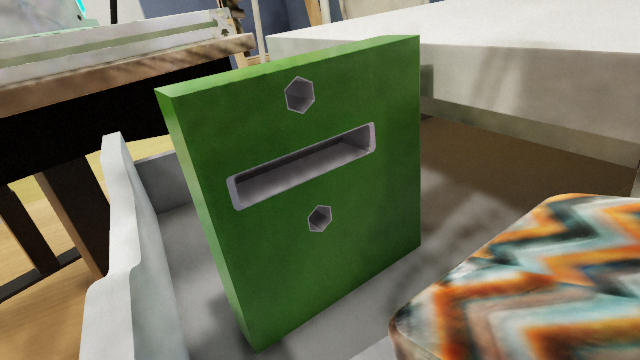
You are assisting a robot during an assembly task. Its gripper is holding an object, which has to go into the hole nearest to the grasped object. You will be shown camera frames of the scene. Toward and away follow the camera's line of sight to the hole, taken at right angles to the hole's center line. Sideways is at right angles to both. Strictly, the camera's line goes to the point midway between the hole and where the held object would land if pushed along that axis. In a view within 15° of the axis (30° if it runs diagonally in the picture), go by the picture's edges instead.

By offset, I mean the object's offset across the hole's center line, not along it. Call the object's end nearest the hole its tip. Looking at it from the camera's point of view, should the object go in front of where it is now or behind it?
behind

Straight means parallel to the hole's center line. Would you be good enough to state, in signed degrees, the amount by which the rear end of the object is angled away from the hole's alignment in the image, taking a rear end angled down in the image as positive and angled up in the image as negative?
-11°

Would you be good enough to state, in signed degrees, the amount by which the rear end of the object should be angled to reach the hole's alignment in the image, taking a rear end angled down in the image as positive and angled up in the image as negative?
+11°

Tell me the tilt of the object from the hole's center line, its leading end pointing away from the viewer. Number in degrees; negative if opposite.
+11

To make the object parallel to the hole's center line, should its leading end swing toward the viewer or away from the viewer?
toward

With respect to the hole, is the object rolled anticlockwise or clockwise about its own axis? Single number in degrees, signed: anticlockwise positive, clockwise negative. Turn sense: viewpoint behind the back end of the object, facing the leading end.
0
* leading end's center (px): (485, 266)
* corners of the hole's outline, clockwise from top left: (233, 176), (369, 123), (371, 151), (241, 208)
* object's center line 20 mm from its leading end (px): (564, 290)
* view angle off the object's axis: 58°
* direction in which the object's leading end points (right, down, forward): [-0.51, -0.06, 0.86]
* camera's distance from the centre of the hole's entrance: 18.0 cm
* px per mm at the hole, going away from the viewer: 1.5
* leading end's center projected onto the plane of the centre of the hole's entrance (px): (297, 166)
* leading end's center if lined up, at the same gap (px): (502, 254)
